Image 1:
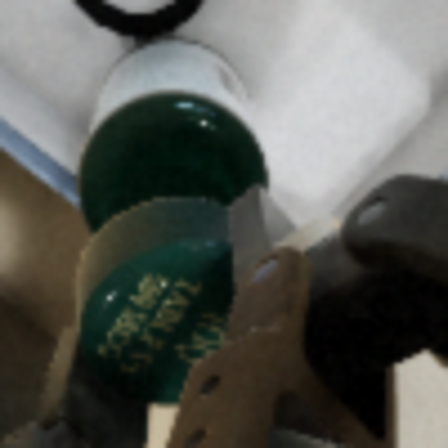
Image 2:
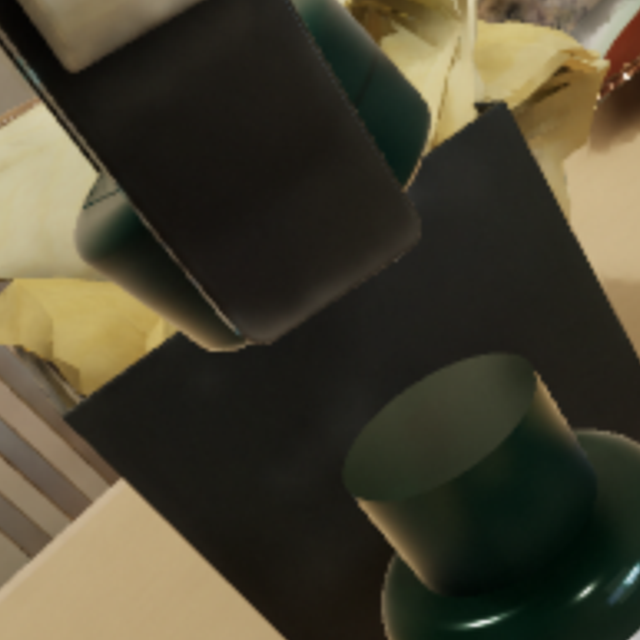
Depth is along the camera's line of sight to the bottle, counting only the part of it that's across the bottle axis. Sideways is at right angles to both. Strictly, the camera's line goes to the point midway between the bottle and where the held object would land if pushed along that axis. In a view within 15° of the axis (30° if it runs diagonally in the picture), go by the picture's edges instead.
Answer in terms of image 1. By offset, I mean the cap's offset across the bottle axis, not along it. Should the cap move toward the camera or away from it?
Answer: away
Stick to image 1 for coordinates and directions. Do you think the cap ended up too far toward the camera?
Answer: Yes
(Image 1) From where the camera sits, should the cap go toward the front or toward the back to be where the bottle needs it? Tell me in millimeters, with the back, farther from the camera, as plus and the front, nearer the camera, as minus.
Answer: +1.9 mm
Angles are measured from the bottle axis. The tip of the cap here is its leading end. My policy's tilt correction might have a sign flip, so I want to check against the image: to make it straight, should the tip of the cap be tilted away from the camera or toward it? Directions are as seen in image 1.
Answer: The tip should be tilted away from the camera.
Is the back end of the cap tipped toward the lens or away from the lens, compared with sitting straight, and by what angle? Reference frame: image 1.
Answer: Away from the lens, 11°
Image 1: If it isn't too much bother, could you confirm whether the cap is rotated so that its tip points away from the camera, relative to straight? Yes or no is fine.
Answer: No
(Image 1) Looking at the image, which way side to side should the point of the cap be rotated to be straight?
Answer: Right
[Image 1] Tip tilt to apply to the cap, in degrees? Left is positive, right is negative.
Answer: -9°
